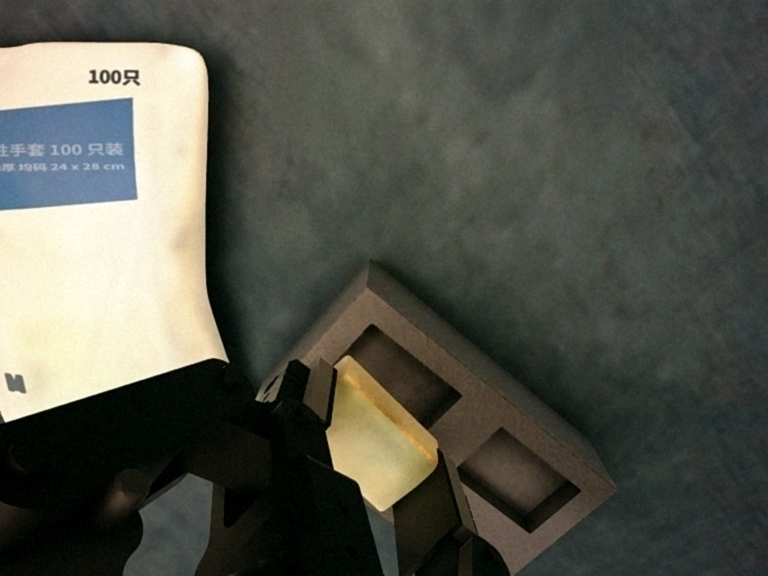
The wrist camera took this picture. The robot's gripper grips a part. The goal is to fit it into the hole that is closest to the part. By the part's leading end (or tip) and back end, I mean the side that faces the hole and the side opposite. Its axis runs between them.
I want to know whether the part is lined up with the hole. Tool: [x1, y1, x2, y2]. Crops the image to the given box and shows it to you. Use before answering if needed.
[190, 180, 570, 560]
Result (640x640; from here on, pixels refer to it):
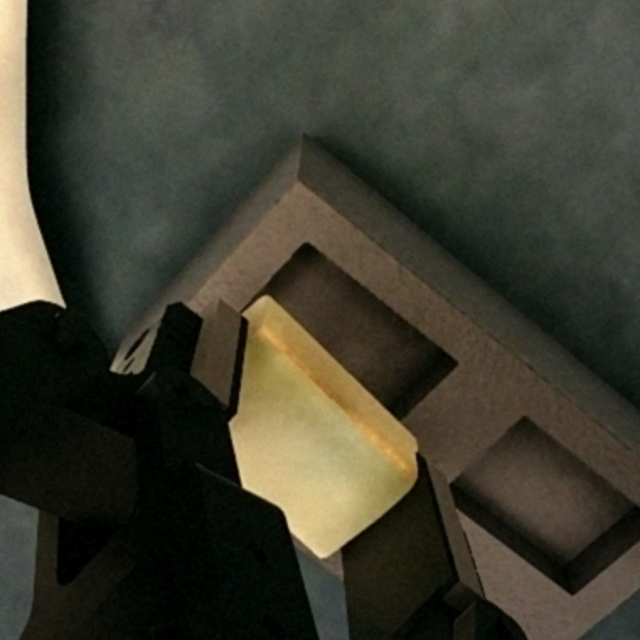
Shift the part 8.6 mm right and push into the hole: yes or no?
No. Turn the part 6° counterclockwise, as seen from its back end. Then make that move, and slide it straight in.
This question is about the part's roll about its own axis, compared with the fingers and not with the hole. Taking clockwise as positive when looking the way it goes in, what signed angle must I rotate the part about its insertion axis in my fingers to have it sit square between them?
-6°
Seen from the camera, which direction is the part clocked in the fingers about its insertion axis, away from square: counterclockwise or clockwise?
clockwise
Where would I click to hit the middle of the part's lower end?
[296, 402]
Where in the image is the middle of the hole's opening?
[341, 347]
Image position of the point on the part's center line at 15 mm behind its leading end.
[291, 448]
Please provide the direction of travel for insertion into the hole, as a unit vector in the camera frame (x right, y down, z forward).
[0.02, -0.32, 0.95]
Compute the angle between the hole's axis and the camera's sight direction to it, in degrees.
29°
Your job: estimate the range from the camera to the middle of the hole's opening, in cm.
19.7 cm
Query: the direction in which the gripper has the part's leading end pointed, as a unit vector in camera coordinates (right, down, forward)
[0.02, -0.30, 0.95]
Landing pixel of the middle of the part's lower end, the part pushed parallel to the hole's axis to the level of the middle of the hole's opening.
[301, 345]
